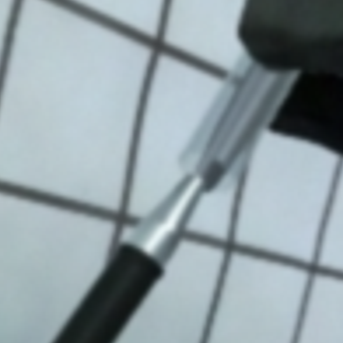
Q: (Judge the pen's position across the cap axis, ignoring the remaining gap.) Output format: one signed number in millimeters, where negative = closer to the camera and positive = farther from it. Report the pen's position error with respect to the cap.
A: 2.0
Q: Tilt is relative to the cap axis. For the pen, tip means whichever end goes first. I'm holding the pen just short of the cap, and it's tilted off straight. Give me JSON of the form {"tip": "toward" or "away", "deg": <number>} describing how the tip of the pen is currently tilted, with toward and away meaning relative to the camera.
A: {"tip": "toward", "deg": 11}
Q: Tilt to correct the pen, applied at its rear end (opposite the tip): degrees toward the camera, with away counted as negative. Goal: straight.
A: 11°
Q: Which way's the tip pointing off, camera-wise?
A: Toward the camera.
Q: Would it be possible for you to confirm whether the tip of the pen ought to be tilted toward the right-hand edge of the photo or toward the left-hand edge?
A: It ought to be tilted toward the left-hand edge.
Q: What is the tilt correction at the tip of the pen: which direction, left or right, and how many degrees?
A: Left, 5°
